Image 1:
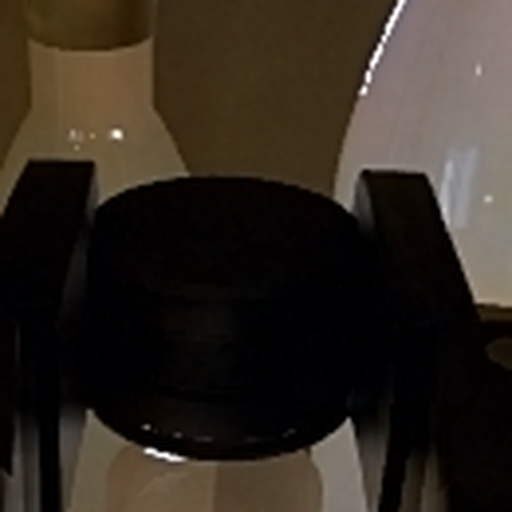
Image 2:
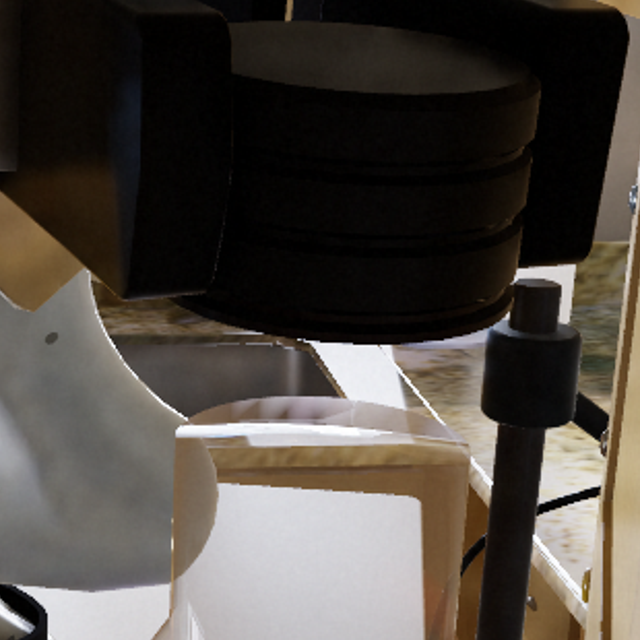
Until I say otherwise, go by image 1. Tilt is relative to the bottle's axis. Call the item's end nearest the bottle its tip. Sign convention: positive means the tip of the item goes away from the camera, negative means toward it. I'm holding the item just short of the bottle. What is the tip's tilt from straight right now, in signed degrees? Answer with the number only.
-4
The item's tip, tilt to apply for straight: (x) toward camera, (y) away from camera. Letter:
y
